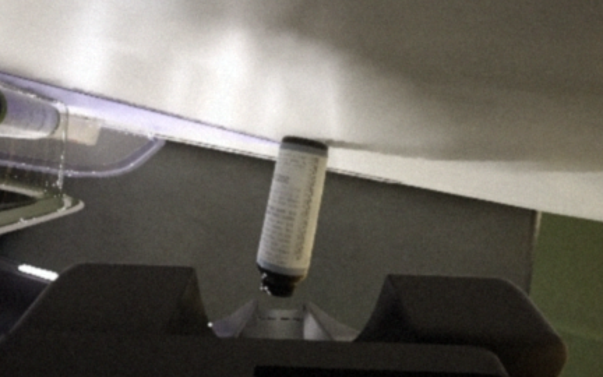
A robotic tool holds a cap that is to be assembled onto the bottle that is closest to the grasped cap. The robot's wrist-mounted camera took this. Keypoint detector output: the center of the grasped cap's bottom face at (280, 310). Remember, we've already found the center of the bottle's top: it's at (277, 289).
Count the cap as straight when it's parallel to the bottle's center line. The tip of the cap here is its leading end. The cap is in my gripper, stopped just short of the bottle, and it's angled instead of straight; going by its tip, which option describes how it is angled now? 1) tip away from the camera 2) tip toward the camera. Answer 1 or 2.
1

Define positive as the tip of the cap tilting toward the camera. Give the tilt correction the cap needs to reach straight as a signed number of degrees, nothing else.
23.3

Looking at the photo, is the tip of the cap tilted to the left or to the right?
To the left.

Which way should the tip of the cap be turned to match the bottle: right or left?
Right

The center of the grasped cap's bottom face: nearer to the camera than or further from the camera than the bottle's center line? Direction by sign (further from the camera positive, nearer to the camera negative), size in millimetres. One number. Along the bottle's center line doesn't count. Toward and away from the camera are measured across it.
-1.8

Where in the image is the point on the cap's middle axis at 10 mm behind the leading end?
(280, 336)

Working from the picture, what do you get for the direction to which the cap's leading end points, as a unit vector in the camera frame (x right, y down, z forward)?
[0.04, -0.86, 0.51]

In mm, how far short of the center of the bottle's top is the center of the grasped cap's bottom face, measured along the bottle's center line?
7.6 mm

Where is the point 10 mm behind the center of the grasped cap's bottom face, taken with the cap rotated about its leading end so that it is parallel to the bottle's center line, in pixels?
(276, 333)

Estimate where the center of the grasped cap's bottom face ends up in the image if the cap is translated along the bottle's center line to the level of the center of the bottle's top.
(284, 292)
